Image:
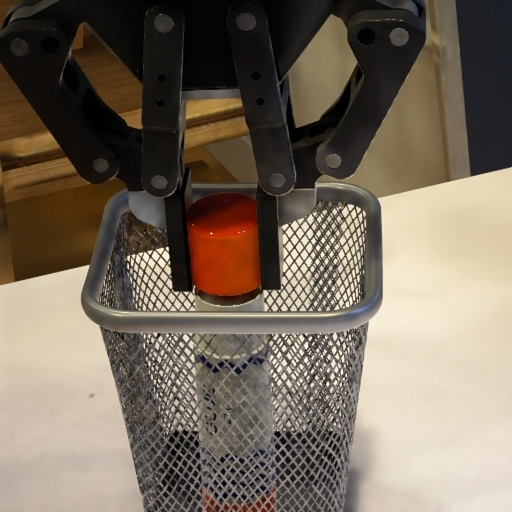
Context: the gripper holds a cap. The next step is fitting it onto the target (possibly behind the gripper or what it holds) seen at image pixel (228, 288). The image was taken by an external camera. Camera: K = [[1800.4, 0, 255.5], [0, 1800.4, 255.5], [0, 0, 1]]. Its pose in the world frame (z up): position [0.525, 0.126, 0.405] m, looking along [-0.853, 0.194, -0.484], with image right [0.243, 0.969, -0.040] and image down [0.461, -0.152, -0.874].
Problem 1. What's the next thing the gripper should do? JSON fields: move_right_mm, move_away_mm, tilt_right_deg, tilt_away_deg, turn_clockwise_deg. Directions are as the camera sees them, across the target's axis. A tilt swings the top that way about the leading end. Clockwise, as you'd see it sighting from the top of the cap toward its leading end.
{"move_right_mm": -0.5, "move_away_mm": -4.1, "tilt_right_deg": 1, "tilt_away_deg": 6, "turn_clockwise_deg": 0}

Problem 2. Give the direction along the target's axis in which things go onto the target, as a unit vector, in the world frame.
[0.00, 0.00, -1.00]

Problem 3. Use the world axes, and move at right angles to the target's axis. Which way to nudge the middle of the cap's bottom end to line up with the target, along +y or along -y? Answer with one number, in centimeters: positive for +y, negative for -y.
-0.13

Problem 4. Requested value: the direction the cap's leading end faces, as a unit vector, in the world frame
[-0.10, 0.04, -0.99]

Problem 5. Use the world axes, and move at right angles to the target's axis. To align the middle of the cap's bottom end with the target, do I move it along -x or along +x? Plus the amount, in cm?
+x, 0.40 cm

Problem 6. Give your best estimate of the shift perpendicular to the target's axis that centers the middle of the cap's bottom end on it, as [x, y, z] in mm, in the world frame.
[4.0, -1.3, 0.0]
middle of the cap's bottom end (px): (229, 272)
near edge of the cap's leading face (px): (230, 296)
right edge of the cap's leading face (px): (269, 269)
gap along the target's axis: 0.40 cm
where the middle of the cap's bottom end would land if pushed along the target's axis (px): (230, 282)
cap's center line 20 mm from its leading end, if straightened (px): (226, 220)
